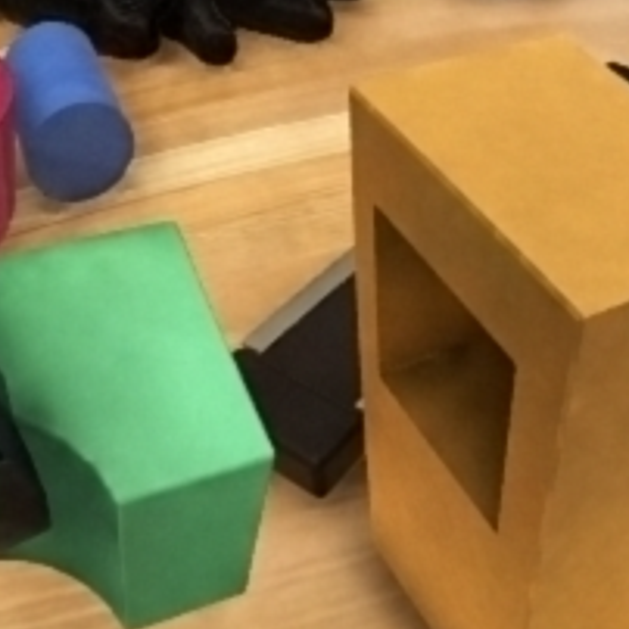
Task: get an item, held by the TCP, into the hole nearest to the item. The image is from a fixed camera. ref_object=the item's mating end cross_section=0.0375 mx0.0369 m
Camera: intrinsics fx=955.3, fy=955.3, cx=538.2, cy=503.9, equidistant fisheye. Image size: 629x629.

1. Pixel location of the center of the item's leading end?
(210, 413)

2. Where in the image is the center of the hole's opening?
(435, 371)

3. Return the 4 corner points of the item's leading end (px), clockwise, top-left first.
(176, 215), (278, 455), (248, 594), (164, 385)

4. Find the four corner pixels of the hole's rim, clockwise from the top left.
(373, 201), (516, 364), (497, 535), (379, 376)

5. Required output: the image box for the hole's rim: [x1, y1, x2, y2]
[373, 201, 516, 535]

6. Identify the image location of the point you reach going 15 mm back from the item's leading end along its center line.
(102, 443)

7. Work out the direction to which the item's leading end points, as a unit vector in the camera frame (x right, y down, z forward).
[0.81, -0.28, 0.52]

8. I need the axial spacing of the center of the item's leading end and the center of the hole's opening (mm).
35.2 mm

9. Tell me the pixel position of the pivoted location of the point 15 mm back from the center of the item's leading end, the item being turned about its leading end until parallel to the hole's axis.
(106, 459)

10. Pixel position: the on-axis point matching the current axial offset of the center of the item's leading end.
(221, 463)

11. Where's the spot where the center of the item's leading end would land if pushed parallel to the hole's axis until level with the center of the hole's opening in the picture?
(440, 319)

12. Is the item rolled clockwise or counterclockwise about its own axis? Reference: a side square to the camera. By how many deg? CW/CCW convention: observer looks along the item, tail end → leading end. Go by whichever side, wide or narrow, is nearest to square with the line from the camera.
Counterclockwise, 32°

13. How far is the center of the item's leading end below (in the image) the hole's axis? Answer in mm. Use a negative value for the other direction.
-6.8

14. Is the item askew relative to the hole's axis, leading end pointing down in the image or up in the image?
Down

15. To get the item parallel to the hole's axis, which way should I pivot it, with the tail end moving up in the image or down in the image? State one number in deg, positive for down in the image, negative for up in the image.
8

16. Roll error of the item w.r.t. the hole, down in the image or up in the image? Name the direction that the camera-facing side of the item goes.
Down

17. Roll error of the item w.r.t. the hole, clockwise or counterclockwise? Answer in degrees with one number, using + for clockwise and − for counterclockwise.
12

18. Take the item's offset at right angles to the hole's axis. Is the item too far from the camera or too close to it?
Too close to the camera, by 9.3 mm.

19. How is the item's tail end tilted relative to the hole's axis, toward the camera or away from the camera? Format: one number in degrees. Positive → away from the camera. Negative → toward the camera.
-7

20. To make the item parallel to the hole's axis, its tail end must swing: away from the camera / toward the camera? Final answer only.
Away
